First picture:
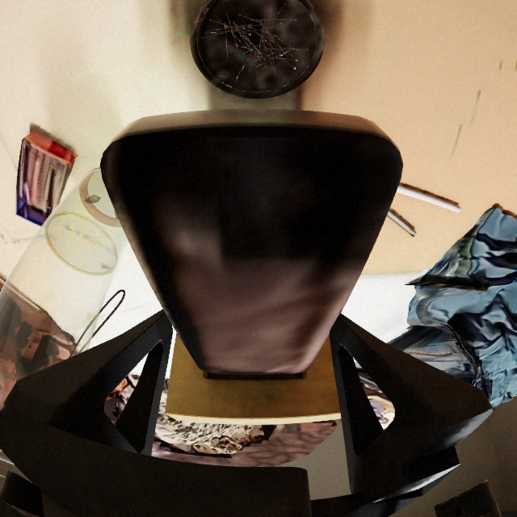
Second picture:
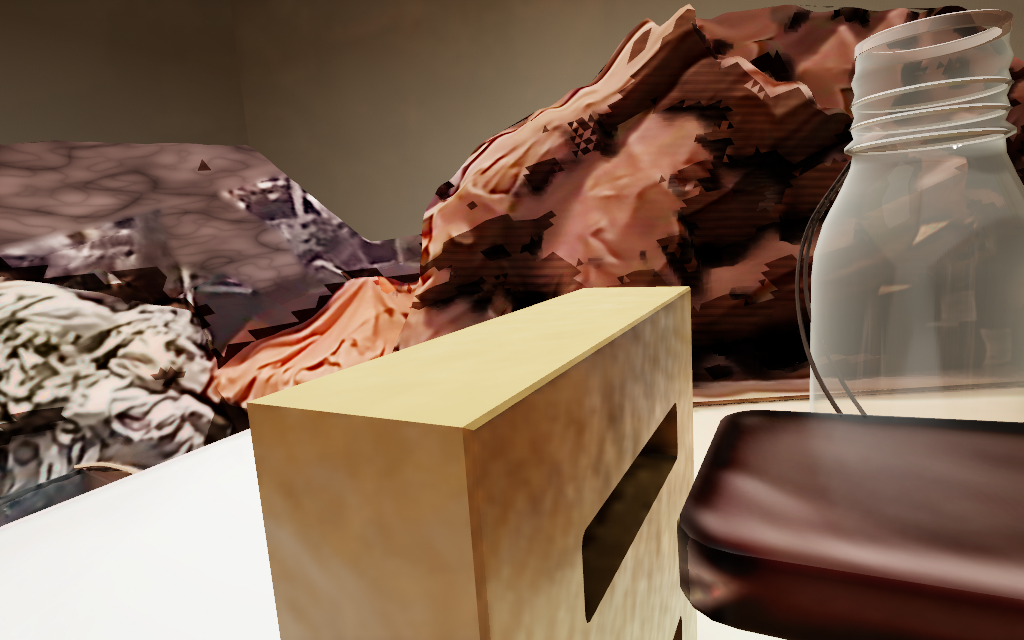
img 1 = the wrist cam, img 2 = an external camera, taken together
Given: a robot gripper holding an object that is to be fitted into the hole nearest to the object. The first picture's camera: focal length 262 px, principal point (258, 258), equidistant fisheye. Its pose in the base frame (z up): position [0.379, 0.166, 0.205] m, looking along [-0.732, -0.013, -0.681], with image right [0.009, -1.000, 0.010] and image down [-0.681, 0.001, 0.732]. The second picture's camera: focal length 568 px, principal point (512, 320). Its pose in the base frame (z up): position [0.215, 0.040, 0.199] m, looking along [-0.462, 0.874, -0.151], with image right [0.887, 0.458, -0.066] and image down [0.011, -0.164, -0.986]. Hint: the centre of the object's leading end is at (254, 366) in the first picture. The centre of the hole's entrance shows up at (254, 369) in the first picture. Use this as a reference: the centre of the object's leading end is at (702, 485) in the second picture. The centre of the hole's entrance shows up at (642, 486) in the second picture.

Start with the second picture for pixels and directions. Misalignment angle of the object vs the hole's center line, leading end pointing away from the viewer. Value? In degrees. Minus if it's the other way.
1
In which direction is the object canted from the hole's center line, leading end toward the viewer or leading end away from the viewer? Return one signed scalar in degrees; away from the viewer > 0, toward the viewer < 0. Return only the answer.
1
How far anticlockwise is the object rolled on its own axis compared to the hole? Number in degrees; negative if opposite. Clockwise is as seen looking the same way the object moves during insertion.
0
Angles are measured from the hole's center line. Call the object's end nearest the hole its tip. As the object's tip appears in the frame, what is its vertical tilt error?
Tip tilted down
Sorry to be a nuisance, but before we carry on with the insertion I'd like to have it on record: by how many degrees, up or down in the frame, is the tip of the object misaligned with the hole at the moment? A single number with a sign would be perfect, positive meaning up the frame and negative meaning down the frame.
-2°
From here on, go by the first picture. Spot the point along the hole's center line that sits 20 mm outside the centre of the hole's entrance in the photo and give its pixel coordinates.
(254, 360)
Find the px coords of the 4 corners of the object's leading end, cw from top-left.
(210, 356), (298, 356), (299, 373), (208, 373)
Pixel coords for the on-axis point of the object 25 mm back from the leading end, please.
(253, 354)
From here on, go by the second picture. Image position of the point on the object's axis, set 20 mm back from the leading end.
(801, 496)
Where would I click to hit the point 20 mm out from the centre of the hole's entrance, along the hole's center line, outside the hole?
(732, 499)
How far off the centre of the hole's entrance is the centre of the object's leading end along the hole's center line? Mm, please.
13.6 mm
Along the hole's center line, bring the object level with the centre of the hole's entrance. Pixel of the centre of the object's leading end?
(643, 477)
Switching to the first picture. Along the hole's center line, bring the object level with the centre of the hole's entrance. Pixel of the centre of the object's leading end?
(254, 371)
